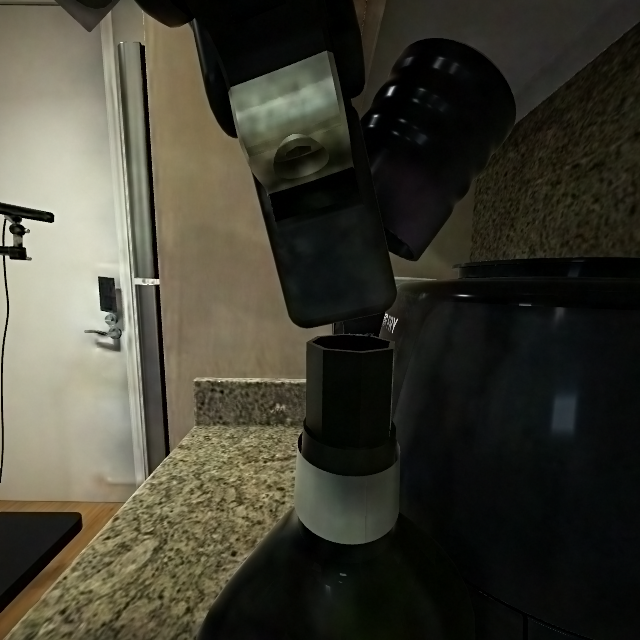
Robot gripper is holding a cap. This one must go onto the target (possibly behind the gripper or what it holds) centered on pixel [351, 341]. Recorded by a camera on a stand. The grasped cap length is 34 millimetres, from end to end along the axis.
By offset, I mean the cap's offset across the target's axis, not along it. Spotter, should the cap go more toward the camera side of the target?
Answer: No
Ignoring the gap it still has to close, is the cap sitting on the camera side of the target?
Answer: Yes
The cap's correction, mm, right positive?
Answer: -3 mm
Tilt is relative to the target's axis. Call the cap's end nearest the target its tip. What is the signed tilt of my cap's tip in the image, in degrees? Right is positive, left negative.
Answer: -33°
